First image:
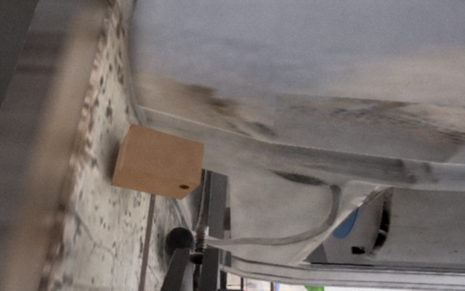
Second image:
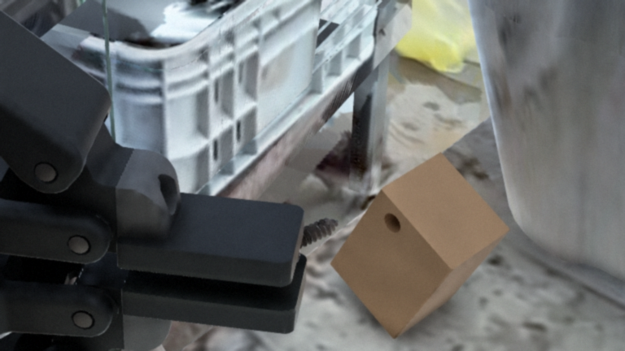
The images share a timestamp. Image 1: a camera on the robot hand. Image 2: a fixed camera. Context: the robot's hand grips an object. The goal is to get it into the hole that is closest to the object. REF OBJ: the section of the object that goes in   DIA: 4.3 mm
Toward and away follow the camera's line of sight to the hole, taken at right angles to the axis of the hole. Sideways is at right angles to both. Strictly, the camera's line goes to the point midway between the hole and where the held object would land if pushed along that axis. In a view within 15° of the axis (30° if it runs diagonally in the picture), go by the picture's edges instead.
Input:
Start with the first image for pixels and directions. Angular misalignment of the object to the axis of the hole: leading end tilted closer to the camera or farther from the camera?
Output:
Farther
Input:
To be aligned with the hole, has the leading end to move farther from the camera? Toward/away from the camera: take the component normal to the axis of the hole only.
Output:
Yes
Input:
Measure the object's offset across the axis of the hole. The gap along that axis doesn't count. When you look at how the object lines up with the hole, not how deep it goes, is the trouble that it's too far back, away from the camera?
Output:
No
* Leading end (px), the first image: [201, 225]
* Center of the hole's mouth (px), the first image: [184, 187]
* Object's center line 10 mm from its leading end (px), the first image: [199, 247]
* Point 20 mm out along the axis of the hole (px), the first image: [179, 227]
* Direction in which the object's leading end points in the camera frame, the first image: [0.02, -0.80, 0.60]
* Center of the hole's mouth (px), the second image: [392, 222]
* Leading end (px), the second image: [337, 222]
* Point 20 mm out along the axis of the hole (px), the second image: [334, 259]
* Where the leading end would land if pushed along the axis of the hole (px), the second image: [391, 188]
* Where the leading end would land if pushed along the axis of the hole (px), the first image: [204, 187]
